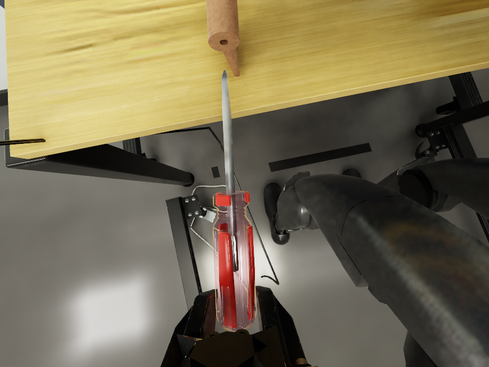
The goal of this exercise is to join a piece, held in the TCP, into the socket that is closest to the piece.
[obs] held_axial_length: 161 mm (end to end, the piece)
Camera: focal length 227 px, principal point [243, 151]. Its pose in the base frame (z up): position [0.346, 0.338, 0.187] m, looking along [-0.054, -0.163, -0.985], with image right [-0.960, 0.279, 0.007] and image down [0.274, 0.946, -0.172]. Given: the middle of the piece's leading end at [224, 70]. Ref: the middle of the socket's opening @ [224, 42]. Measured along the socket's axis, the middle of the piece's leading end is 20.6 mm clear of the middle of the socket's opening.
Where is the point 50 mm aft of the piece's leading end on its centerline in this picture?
[228, 145]
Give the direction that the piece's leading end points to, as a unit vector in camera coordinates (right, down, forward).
[-0.05, -1.00, 0.05]
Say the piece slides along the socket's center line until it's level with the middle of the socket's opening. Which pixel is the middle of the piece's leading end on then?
[223, 42]
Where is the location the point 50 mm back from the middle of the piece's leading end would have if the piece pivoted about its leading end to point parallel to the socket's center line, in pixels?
[228, 144]
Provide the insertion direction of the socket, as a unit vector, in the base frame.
[-0.22, -0.98, 0.00]
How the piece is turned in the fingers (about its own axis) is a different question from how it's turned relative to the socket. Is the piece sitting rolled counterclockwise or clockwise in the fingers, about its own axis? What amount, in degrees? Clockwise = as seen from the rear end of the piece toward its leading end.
Hard to tell from this view: somewhere between 31 degrees clockwise and 18 degrees counterclockwise. I'd look again from closer, or from another side.
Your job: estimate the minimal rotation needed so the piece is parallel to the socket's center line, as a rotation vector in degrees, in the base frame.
[7, -2, 1]
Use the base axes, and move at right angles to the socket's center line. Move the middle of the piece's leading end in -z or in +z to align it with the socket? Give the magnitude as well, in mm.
+z, 0.1 mm
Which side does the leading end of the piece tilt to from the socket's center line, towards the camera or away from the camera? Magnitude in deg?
towards, 7 degrees
